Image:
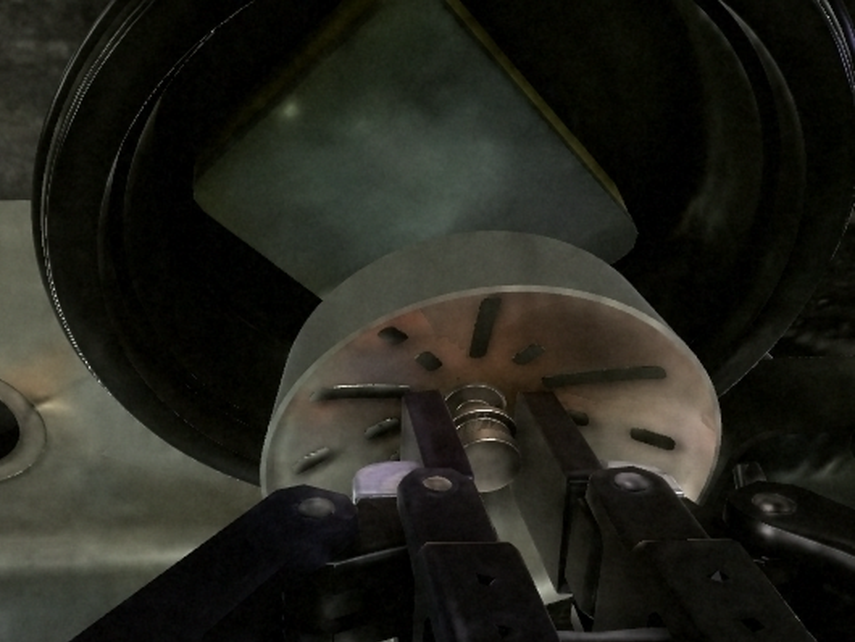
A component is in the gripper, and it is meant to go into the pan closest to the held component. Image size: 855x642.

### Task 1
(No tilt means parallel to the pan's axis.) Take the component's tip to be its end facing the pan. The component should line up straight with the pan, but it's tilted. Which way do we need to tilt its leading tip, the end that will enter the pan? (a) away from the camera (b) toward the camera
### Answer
b
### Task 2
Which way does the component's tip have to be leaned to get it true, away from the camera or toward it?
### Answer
Toward
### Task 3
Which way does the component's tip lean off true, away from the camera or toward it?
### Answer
Away
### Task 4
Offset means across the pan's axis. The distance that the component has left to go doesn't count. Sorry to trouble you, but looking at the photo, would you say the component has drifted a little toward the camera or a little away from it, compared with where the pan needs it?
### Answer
away
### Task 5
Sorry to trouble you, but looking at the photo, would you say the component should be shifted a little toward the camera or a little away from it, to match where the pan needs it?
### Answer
toward
